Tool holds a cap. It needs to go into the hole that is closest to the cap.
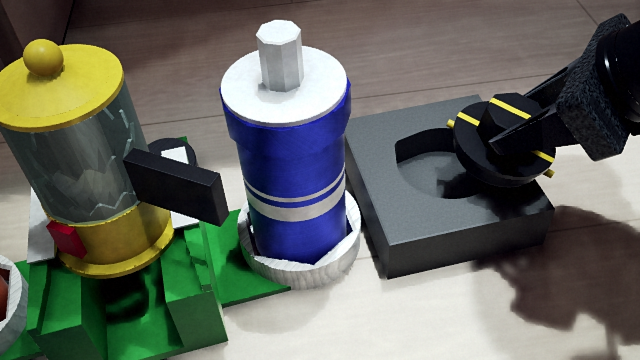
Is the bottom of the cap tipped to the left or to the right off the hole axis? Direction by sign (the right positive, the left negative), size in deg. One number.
-10

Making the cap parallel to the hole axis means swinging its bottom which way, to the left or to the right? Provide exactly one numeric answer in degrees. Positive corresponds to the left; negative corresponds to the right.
-10

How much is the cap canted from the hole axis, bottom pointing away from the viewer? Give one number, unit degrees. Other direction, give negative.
1

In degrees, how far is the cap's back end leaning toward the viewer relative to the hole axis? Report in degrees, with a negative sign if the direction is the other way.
1

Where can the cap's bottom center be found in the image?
(496, 154)

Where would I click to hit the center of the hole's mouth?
(447, 161)

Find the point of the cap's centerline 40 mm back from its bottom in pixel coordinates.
(514, 118)

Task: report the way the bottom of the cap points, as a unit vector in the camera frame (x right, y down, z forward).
[-0.12, 0.63, 0.77]

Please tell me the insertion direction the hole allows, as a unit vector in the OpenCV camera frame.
[0.05, 0.69, 0.72]

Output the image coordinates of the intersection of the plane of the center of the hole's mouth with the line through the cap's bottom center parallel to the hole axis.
(493, 165)

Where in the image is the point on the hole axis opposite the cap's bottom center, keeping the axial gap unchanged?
(448, 150)
